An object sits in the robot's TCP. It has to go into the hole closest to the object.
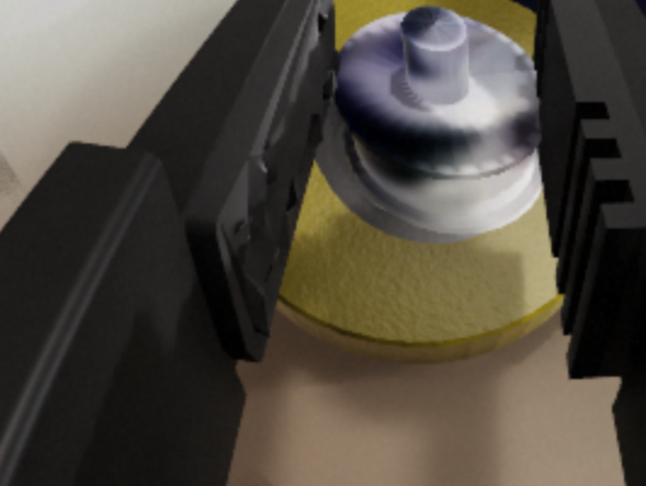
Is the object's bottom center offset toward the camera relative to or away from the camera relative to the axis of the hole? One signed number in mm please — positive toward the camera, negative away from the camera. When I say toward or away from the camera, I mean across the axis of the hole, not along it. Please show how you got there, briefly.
Bottom at (443, 144), hole at (417, 133)
Gap along the axis ≈ 23.3 mm
Pushed straight in, it lands at (436, 224)
Its miss has a component of 89.4 px toward the camera
Scale that way ≈ 6.08 px/mm
Offset = 89.4 / 6.08 = 14.7 mm
Final answer: +14.7
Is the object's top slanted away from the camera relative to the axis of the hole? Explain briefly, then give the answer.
If it were straight, the object would be seen about 29° from end-on
It's seen about 40° from end-on
Its top leans 40 - 29 = 11° away from the camera, so its bottom points toward the camera
Final answer: yes
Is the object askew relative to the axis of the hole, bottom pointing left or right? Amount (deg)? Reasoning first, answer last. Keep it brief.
Bottom at (443, 144)
10 mm back along its center line: (442, 80)
If it were straight, that would be at (447, 95)
The difference has a component of 5.6 px left
At about 10.08 px/mm, that's 5.6 / 10.08 = 0.6 mm
Its top leans asin(0.6 / 10) = 3° that way, so its bottom points right
Final answer: right, 3°
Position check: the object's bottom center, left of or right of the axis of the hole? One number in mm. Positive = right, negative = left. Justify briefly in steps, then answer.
Bottom at (443, 144), hole at (417, 133)
Gap along the axis ≈ 23.3 mm
Pushed straight in, it lands at (436, 224)
Its miss has a component of 23.4 px right
Scale that way ≈ 6.89 px/mm
Offset = 23.4 / 6.89 = 3.4 mm
Final answer: +3.4
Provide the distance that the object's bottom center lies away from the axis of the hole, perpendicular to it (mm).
15.1 mm
